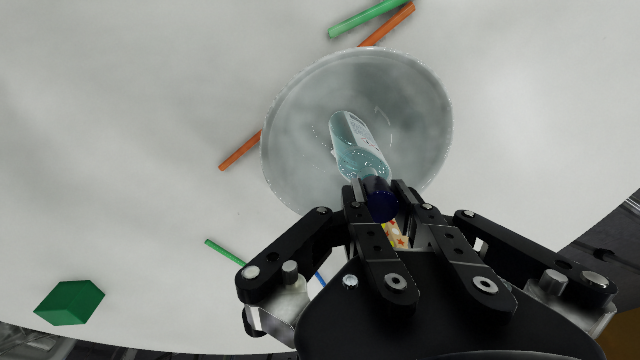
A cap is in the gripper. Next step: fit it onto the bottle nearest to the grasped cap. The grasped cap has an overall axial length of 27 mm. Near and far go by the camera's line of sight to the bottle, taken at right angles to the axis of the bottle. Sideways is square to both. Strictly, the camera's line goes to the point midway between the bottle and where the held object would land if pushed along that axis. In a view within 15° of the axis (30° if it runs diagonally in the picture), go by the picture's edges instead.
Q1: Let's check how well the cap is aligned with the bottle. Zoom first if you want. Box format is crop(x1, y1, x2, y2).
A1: crop(320, 140, 420, 240)
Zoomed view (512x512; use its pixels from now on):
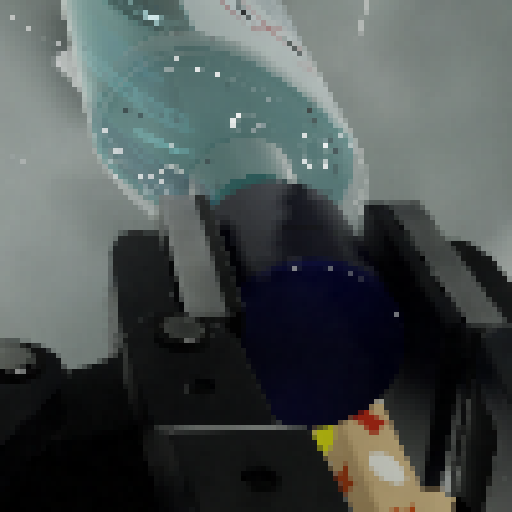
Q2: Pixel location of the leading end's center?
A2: (270, 256)
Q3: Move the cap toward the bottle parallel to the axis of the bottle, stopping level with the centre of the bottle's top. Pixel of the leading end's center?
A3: (248, 201)
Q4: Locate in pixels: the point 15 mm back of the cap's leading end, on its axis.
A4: (290, 306)
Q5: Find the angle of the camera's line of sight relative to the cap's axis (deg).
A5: 28.2
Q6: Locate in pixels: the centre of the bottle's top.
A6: (240, 180)
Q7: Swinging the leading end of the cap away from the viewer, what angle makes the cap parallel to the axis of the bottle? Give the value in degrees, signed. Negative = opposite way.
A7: -13.2
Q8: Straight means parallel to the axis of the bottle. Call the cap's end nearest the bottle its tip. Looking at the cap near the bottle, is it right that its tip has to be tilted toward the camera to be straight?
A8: Yes
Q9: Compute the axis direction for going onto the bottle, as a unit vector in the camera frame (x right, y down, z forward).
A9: [-0.06, -0.58, 0.81]
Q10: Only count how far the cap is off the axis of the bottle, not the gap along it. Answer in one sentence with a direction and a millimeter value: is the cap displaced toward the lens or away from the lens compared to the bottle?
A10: It is displaced 4.4 mm away from the lens.
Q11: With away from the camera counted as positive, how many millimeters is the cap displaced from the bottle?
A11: 4.4 mm
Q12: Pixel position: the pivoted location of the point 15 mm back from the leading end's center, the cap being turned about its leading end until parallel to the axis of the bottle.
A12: (298, 326)
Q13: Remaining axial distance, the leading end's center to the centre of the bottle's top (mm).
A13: 13.5 mm
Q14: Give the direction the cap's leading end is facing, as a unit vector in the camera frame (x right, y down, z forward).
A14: [0.03, -0.40, 0.92]
